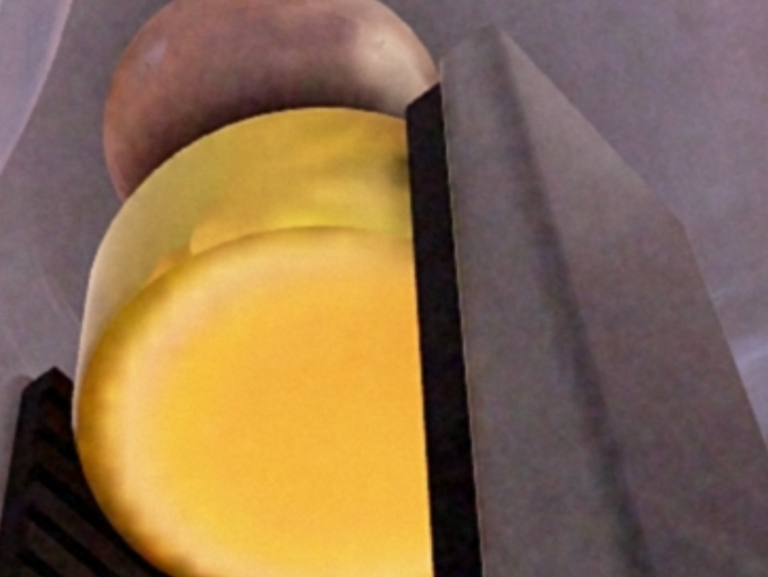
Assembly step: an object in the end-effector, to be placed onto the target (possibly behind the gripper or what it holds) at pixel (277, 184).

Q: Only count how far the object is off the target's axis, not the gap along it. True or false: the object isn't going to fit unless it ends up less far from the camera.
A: True
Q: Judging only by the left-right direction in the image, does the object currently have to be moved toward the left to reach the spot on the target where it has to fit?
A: Yes
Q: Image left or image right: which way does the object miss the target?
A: Image right
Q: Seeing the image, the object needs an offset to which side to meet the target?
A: The left
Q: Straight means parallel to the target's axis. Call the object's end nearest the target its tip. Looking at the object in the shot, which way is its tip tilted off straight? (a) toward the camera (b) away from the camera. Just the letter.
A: a
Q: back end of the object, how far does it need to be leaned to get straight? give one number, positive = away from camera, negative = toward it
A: -6°
